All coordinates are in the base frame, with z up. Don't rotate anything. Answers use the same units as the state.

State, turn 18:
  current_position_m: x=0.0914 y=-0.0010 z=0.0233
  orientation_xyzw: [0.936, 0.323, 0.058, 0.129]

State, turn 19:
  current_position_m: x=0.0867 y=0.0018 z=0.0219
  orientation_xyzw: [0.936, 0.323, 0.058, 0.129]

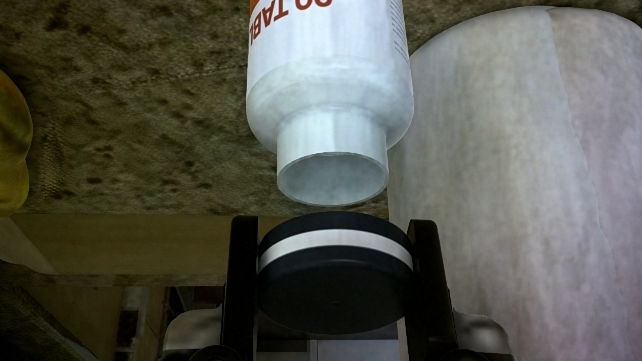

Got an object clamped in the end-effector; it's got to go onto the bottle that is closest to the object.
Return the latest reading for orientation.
[0.936, 0.323, 0.058, 0.129]
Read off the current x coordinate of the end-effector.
0.0867 m
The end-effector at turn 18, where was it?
x=0.0914 y=-0.0010 z=0.0233
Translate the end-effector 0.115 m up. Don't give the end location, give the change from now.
x=0.0000 y=0.0000 z=0.1150
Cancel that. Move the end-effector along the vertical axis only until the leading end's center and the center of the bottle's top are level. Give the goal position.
x=0.0867 y=0.0018 z=-0.0012
